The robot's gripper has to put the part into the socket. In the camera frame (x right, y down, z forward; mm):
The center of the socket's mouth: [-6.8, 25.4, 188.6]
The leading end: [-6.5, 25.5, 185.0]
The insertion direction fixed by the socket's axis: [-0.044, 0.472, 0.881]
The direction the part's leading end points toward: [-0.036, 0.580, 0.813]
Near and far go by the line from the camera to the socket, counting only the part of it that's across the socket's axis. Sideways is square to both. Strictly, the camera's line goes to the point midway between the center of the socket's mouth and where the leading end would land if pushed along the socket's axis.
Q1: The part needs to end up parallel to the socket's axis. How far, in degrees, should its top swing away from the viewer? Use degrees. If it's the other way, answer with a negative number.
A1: -7
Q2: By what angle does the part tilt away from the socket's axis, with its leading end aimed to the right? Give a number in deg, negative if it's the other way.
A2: 1
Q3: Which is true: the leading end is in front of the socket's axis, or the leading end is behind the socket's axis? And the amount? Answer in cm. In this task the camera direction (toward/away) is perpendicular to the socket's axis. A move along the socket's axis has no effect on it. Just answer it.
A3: in front, 0.18 cm
